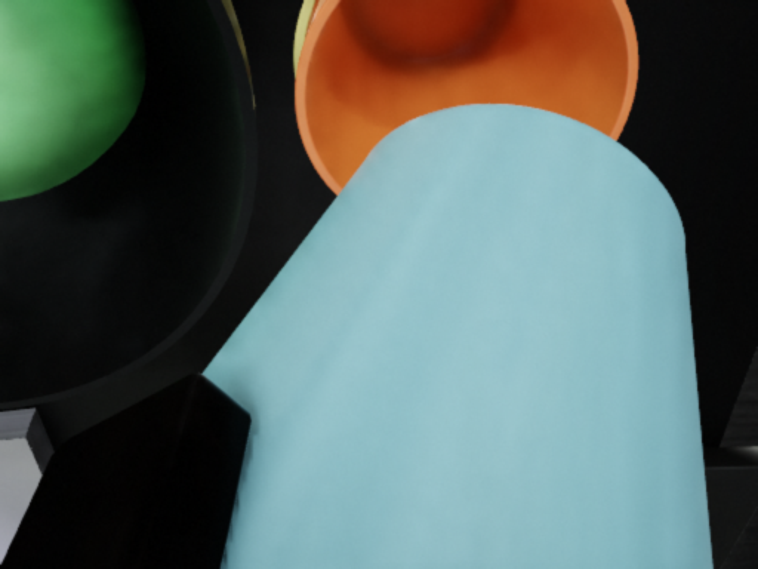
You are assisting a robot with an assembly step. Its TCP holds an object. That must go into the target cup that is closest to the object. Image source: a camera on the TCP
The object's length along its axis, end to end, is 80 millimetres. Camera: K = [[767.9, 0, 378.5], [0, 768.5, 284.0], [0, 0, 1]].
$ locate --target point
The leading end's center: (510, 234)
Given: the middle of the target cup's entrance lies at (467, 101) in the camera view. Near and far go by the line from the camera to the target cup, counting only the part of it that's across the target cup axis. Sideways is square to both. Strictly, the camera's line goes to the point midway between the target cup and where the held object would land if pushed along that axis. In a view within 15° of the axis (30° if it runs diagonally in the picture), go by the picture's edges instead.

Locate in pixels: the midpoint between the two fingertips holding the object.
(384, 533)
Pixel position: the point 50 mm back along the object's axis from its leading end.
(434, 486)
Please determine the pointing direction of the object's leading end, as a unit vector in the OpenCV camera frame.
[0.32, -0.74, 0.60]
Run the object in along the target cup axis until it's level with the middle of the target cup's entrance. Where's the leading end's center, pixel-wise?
(467, 102)
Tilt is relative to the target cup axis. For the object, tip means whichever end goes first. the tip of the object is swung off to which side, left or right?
right
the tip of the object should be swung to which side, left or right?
left
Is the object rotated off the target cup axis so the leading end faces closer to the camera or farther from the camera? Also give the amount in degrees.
Closer, 2°
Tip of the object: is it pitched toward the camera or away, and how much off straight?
Toward, 2°
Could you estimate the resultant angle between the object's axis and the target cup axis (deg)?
25°
